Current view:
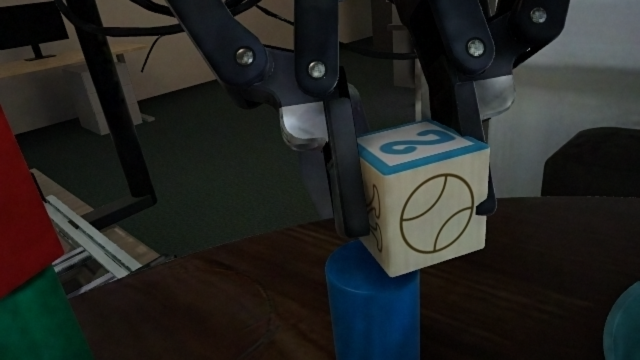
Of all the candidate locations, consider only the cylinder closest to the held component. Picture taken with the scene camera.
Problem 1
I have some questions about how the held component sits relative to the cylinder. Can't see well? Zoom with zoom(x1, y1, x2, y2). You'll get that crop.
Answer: zoom(250, 60, 540, 350)
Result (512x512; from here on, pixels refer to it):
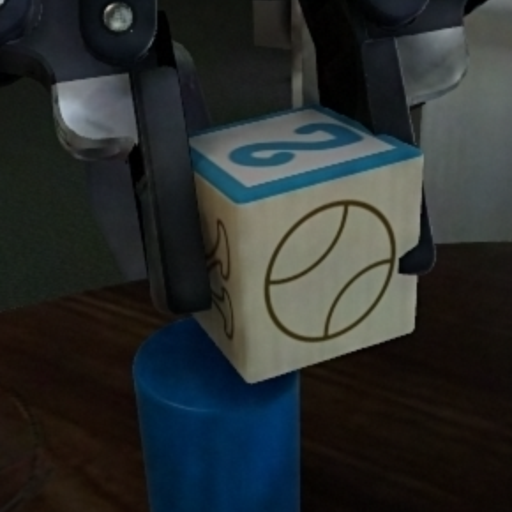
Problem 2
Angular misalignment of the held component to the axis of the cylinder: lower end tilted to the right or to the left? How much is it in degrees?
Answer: 0°
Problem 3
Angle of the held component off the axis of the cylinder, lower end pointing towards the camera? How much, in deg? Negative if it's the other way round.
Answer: 1
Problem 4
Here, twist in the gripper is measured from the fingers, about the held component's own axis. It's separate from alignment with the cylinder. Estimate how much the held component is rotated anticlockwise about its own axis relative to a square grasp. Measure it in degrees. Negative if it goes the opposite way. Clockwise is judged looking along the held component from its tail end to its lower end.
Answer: 12
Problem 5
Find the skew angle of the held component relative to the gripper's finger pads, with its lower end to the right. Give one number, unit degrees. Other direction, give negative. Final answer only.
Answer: 0
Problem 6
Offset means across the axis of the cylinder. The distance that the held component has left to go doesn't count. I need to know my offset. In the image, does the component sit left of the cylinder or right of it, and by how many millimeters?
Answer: Right of it, 12.9 mm
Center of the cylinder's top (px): [214, 357]
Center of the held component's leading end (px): [287, 314]
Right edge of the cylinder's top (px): [298, 356]
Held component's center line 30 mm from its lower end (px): [284, 149]
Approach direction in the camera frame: [0.11, 0.89, 0.44]
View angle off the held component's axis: 57°
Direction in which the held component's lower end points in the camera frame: [0.11, 0.90, 0.42]
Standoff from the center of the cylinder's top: 8.2 mm
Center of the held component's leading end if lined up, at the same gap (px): [211, 318]
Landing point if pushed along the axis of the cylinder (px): [288, 353]
